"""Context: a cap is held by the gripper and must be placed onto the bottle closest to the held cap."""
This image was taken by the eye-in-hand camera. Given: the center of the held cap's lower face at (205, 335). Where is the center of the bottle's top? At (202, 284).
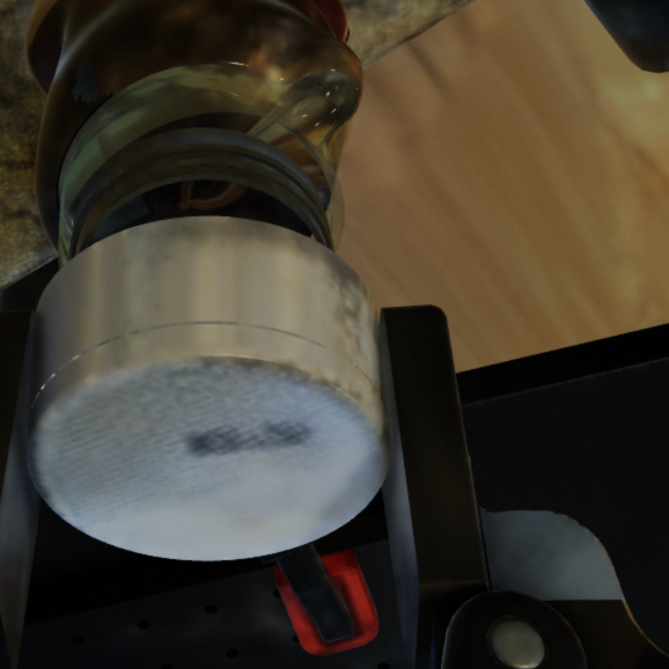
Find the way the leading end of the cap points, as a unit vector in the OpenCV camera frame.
[0.01, -0.70, 0.71]
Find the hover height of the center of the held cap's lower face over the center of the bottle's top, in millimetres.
13 mm
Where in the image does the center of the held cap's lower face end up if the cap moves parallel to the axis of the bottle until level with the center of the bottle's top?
(201, 274)
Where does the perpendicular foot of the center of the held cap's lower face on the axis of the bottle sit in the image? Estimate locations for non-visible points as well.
(206, 346)
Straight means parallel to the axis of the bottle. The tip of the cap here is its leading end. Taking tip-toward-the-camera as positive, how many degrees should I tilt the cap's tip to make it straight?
-12 degrees
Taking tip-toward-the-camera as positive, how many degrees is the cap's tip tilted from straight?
12 degrees
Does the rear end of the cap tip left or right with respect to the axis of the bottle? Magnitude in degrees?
Left, 2 degrees
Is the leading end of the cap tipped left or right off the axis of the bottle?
Right
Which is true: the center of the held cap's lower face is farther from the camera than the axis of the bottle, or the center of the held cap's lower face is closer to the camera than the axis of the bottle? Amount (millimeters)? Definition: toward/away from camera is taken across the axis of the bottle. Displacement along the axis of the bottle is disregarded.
Closer, 2 mm
